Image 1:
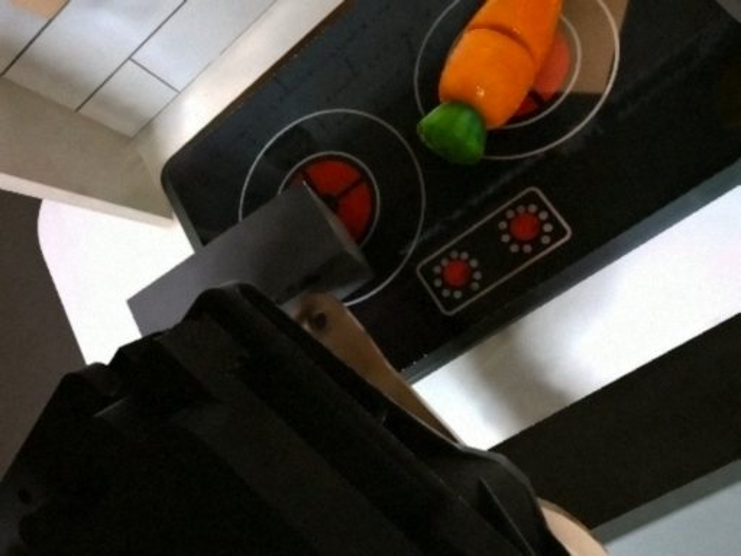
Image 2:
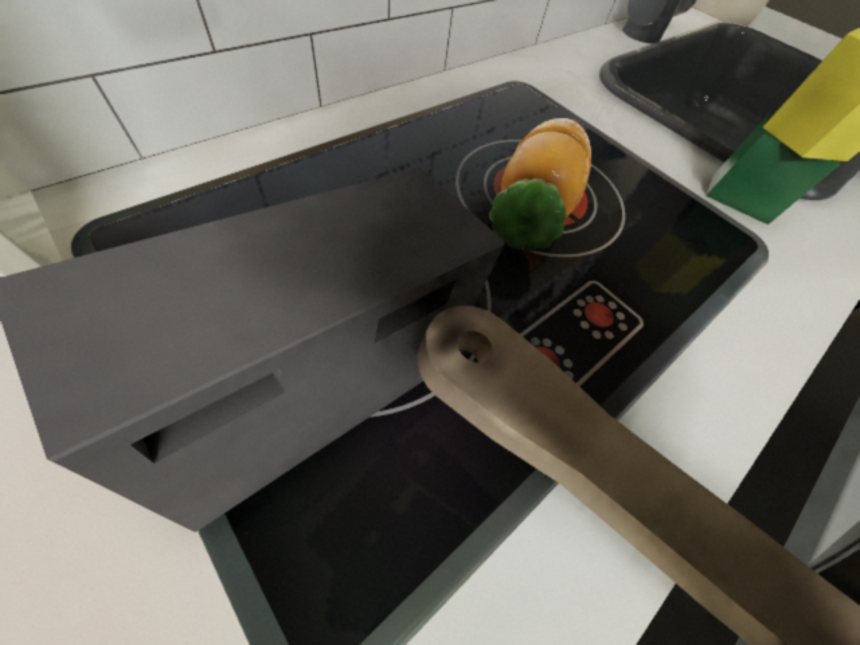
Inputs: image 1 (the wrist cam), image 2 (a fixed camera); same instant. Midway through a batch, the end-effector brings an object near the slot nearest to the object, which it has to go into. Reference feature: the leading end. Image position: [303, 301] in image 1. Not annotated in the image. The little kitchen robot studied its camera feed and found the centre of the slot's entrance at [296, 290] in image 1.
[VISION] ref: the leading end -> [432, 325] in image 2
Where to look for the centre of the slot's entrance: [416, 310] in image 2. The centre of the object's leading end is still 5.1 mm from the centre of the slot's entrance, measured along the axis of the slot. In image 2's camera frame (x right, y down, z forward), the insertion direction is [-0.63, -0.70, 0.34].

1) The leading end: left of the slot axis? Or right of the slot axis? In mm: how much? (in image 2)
0.4 mm right

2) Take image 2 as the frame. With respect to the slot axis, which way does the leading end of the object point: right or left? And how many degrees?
8° left

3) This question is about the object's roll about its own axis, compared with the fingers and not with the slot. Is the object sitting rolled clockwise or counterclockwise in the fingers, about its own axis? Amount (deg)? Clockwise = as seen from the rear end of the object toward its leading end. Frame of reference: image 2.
16° clockwise

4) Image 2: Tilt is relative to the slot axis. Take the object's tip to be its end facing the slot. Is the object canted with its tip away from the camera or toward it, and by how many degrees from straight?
Tip toward the camera, 8°

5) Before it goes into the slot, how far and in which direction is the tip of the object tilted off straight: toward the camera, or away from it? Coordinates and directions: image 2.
8° toward the camera
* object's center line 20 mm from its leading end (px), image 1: [337, 340]
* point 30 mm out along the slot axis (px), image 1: [335, 358]
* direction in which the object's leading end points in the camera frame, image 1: [-0.68, -0.70, 0.22]
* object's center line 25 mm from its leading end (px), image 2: [525, 402]
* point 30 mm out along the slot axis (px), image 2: [512, 416]
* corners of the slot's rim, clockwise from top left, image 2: [378, 318], [456, 279], [446, 304], [374, 343]
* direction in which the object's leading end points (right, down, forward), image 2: [-0.76, -0.62, 0.20]
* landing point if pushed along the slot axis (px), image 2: [417, 309]
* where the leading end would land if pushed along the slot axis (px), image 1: [296, 290]

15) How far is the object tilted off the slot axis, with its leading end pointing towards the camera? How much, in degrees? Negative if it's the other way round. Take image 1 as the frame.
-1

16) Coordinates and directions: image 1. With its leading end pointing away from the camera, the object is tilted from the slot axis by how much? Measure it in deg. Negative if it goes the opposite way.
1
